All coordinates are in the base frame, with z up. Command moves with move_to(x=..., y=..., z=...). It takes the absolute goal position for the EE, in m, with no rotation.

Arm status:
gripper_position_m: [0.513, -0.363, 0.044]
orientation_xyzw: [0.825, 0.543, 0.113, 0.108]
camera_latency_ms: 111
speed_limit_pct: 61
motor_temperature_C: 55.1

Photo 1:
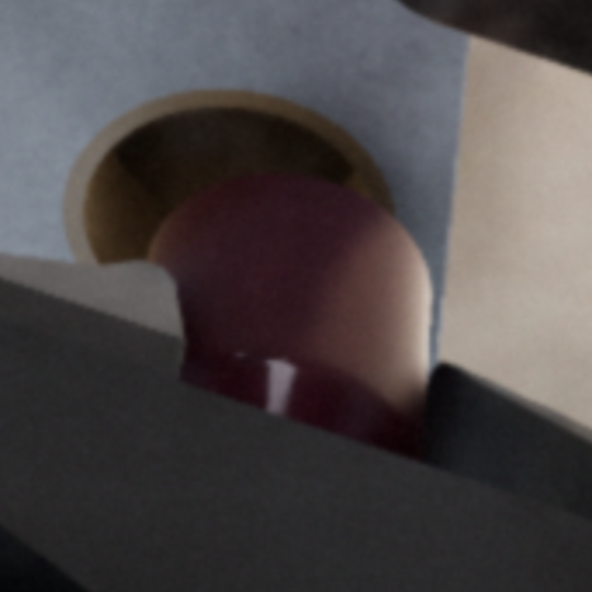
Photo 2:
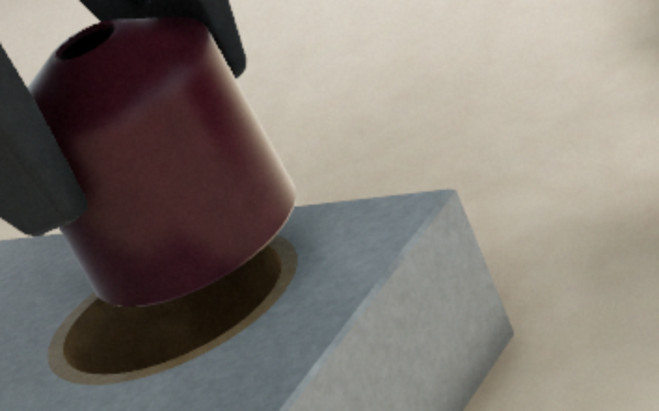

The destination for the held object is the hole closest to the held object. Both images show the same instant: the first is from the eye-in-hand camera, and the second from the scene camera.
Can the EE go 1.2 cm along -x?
move_to(x=0.501, y=-0.363, z=0.044)
